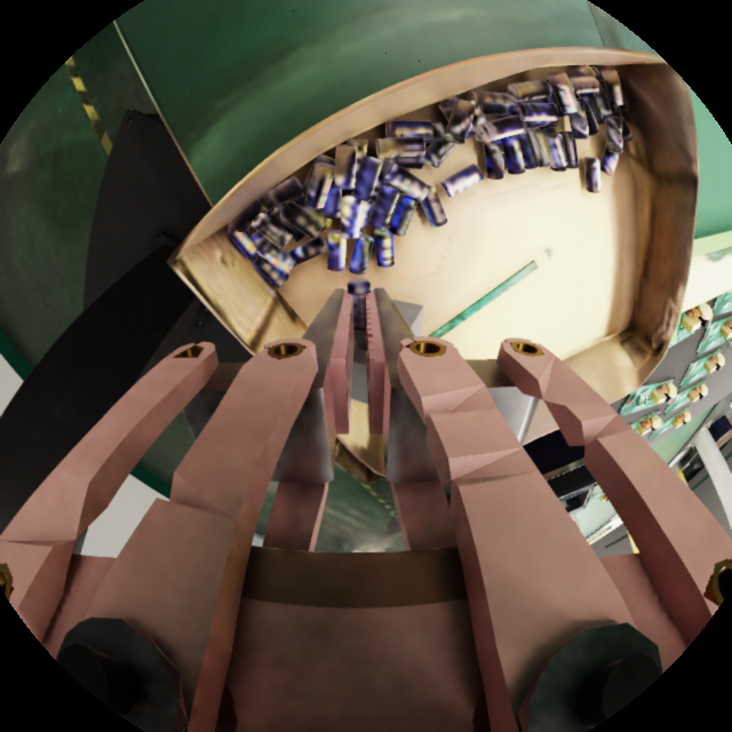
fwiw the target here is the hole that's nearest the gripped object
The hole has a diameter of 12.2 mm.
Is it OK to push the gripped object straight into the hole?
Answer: No. Tilt the gripped object's back end 9° toward the camera, pivoting on its leading end. Shift the gripped object 4.0 mm right. Then guide it straight in.
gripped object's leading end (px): (360, 327)
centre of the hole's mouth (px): (371, 341)
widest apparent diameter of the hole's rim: 31 px
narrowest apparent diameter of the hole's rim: 19 px
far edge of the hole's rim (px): (370, 332)
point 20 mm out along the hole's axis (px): (369, 297)
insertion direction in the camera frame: [0.04, 0.73, 0.68]
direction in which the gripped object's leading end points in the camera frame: [0.02, 0.83, 0.56]
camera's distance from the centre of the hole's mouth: 11.6 cm
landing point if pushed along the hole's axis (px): (361, 342)
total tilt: 9°
